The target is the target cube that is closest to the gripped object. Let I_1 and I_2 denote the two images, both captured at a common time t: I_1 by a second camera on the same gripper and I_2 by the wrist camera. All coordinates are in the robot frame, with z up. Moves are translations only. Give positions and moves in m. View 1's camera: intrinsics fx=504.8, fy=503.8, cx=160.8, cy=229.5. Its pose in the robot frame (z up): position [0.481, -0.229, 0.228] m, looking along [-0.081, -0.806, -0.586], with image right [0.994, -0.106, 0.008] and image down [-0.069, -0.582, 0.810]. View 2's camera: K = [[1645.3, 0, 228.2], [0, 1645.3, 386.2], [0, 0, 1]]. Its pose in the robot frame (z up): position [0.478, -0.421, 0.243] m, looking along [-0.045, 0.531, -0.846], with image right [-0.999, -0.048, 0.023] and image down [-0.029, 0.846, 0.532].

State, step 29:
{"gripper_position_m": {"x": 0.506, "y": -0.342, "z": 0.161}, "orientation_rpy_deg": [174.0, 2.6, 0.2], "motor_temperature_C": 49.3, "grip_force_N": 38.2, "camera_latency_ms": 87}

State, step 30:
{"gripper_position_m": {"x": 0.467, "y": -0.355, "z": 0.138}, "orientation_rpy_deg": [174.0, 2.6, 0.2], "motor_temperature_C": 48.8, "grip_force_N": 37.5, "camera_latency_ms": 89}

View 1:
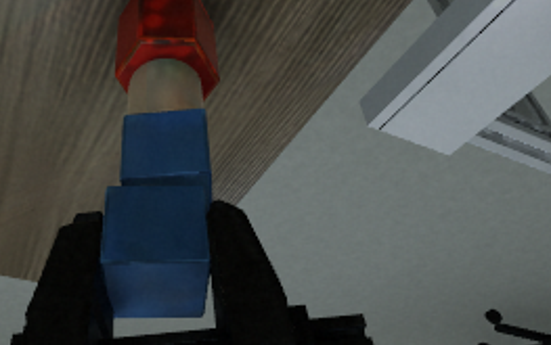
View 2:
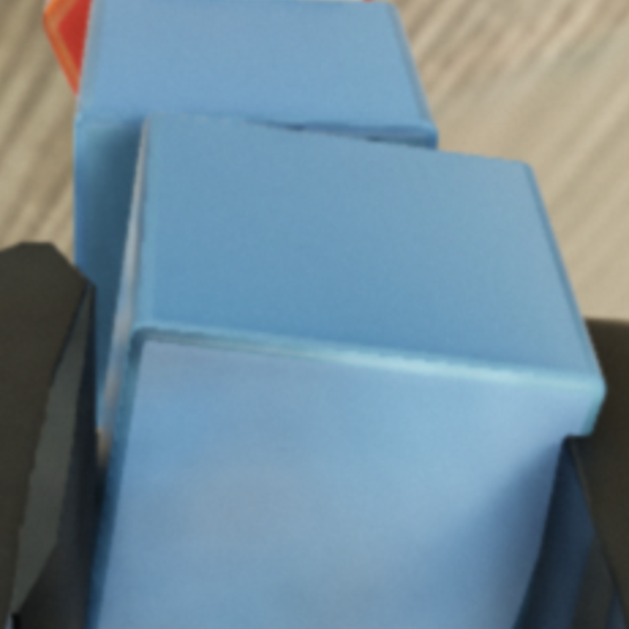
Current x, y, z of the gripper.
{"x": 0.467, "y": -0.355, "z": 0.138}

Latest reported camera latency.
89 ms
